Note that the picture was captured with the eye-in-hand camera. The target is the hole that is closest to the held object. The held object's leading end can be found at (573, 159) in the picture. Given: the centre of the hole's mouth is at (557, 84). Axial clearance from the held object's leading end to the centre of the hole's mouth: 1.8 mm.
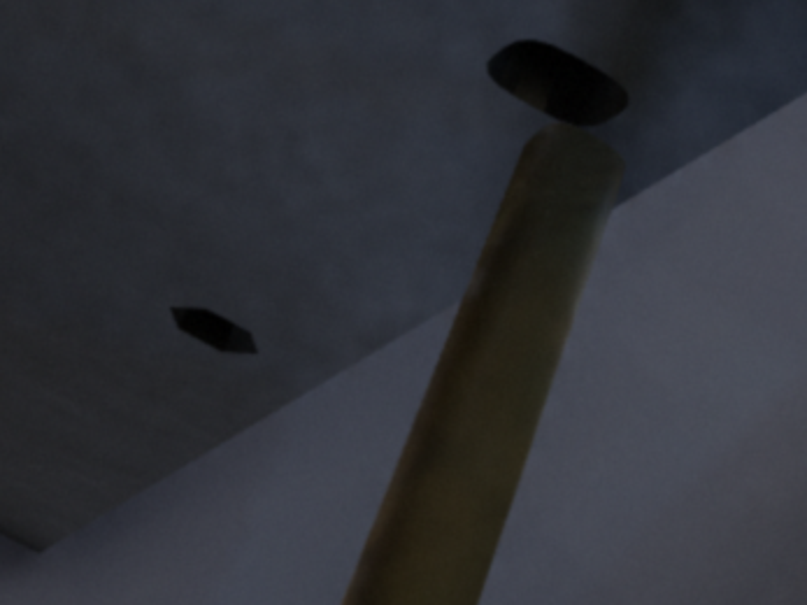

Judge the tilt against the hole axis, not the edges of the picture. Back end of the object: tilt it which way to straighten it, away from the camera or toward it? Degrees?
Away from the camera, 12°
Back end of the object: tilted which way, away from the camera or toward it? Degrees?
Toward the camera, 12°
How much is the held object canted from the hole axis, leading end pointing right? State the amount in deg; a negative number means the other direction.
-1
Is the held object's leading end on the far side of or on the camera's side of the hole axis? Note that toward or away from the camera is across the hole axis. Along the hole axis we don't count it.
far side
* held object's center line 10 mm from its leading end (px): (505, 345)
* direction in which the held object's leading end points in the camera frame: [0.31, -0.76, 0.58]
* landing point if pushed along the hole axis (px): (588, 123)
